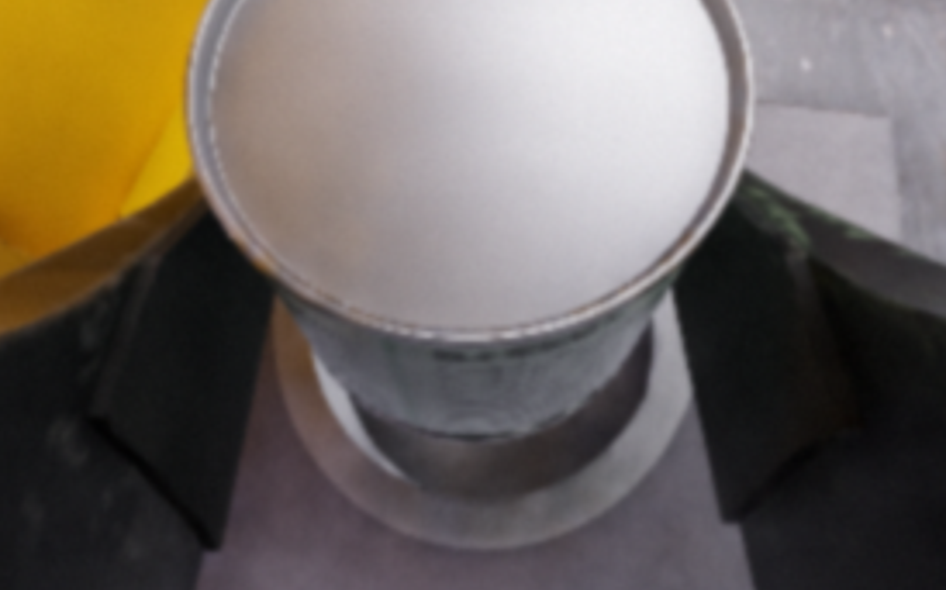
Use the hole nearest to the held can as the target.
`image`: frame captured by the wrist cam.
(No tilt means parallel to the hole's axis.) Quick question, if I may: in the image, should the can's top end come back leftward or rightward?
It should come back 6° leftward.
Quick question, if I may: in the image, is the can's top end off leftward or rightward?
It is off 6° rightward.
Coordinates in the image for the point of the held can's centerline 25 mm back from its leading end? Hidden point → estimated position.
[473, 184]
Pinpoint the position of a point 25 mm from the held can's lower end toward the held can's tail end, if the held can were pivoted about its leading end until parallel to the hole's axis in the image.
[458, 191]
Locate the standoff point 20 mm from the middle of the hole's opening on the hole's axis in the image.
[474, 262]
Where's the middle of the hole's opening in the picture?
[484, 291]
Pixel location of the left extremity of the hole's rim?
[312, 354]
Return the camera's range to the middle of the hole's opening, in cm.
17.2 cm
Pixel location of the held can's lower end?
[474, 239]
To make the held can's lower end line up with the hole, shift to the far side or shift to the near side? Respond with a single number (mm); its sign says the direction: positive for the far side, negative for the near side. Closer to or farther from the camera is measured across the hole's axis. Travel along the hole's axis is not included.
-4
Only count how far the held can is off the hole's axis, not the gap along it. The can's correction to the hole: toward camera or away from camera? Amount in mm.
Toward camera, 4 mm.
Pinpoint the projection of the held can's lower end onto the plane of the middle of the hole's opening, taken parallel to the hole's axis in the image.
[483, 267]
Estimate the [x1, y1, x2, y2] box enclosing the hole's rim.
[308, 128, 665, 498]
